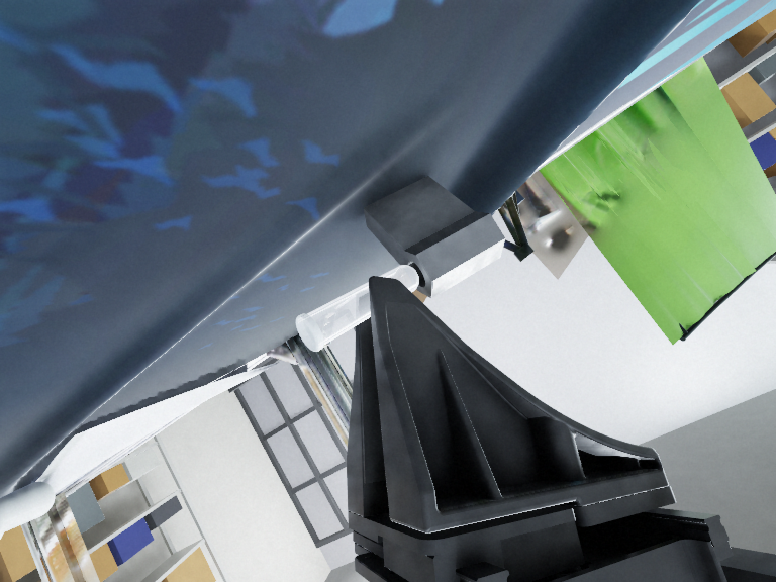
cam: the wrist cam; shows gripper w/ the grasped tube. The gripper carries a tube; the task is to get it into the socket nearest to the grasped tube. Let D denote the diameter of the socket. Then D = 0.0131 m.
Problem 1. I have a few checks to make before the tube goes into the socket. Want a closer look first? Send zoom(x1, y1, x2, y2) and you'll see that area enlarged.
zoom(320, 230, 440, 350)
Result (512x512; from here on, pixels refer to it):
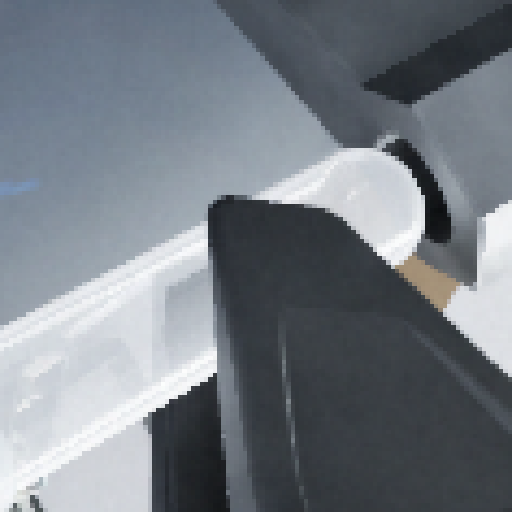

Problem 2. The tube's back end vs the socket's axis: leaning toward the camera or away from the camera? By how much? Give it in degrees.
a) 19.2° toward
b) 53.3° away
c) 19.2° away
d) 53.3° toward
a

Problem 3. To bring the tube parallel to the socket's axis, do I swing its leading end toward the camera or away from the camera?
toward

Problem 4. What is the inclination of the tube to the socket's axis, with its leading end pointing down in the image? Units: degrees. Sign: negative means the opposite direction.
0.4

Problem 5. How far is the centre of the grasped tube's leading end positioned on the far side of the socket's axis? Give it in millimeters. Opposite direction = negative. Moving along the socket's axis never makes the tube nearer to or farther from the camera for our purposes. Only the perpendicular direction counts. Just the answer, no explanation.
-0.2

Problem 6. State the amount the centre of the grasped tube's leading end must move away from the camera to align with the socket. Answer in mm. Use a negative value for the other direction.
0.2

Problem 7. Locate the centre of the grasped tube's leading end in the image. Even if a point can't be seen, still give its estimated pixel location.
(401, 189)

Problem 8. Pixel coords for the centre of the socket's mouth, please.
(413, 187)

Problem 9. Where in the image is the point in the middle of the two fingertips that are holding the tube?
(249, 234)

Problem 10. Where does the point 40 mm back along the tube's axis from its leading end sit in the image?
(80, 369)

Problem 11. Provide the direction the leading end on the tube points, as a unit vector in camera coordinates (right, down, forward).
[0.72, -0.41, 0.56]

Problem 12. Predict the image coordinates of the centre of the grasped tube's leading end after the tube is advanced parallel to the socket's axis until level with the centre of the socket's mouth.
(411, 183)
